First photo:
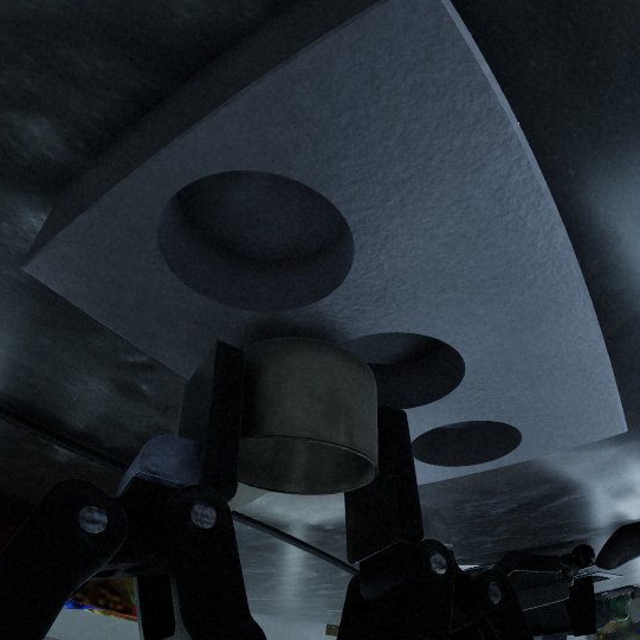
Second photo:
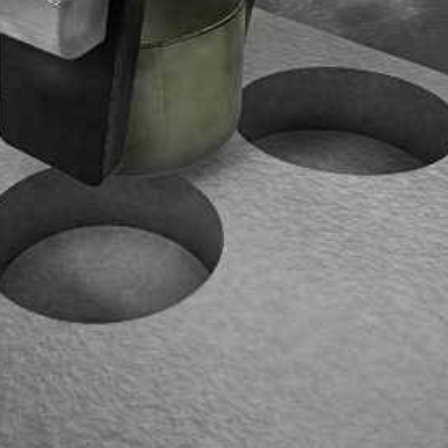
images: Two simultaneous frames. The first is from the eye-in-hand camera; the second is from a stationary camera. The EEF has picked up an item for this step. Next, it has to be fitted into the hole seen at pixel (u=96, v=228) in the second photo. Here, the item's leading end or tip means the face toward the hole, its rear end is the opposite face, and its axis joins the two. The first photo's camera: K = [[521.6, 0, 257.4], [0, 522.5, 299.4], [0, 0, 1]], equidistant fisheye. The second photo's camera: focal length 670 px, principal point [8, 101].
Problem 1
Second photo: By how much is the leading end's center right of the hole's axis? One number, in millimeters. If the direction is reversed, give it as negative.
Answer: +8.3
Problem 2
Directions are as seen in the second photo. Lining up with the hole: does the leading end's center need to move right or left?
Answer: left
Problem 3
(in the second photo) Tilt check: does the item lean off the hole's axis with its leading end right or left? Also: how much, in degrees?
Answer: right, 1°
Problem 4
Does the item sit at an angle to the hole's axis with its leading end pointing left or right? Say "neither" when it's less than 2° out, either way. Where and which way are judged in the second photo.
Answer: neither
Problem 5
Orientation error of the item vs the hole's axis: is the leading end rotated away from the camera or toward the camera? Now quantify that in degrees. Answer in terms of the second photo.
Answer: 0°
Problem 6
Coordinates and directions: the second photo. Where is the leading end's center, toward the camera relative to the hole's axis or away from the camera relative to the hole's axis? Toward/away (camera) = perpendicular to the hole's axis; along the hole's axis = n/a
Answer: away
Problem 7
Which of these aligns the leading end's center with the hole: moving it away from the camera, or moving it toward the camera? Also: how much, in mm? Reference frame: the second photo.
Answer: toward, 24.7 mm
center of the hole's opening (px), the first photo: [391, 375]
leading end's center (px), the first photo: [300, 371]
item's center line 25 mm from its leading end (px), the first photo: [292, 460]
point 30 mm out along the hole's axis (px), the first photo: [392, 477]
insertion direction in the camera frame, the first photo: [0.12, -0.78, 0.62]
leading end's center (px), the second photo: [134, 129]
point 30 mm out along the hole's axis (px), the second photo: [81, 75]
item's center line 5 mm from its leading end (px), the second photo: [133, 107]
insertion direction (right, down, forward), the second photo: [0.13, 0.87, 0.48]
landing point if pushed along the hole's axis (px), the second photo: [135, 146]
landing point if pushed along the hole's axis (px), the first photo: [301, 358]
